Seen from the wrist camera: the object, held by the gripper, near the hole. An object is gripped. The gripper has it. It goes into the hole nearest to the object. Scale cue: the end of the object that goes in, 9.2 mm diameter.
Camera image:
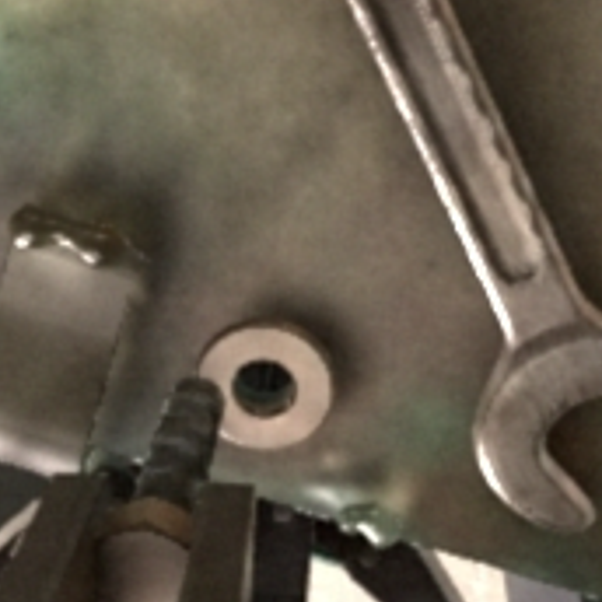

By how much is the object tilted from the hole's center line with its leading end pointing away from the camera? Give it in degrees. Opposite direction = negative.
-1
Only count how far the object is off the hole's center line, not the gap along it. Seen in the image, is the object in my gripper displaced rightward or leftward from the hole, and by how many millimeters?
Leftward, 9.8 mm
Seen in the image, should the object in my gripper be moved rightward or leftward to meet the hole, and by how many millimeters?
Rightward, 9.8 mm
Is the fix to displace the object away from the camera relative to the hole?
Yes
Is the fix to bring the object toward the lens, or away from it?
Away from the lens, 1.8 mm.
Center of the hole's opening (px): (264, 389)
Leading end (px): (197, 399)
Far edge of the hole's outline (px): (255, 417)
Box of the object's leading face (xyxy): [168, 373, 226, 425]
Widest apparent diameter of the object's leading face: 59 px
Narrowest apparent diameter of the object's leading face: 51 px
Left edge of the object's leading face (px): (168, 391)
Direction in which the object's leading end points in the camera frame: [0.08, -0.43, 0.90]
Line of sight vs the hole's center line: 27 degrees
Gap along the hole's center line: 13.2 mm
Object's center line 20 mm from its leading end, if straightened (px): (175, 464)
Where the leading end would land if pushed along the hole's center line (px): (209, 363)
